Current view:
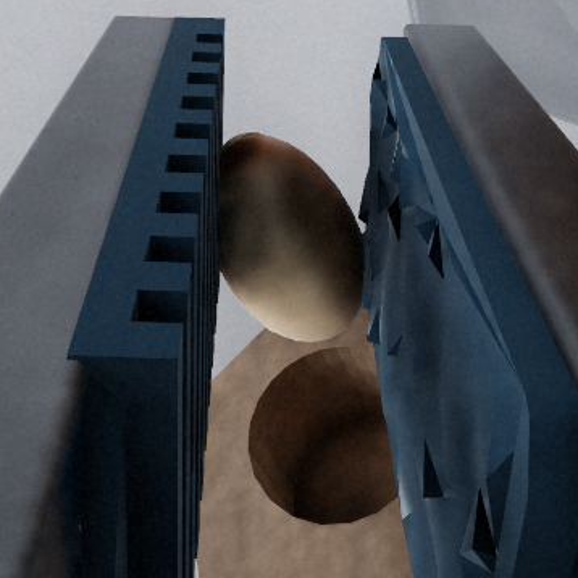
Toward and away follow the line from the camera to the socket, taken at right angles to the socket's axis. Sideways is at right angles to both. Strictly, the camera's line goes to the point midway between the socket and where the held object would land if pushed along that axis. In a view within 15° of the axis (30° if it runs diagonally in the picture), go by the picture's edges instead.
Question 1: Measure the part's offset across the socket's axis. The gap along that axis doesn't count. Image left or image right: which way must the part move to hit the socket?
Image left
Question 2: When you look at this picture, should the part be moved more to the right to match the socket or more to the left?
left
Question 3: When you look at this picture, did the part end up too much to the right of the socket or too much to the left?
right
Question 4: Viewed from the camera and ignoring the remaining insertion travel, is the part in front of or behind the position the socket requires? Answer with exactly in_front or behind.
behind
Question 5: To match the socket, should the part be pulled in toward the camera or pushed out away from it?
Pulled in
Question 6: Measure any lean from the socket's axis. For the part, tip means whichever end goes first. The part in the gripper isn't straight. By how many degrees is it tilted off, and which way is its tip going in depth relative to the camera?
7°, tip toward the camera
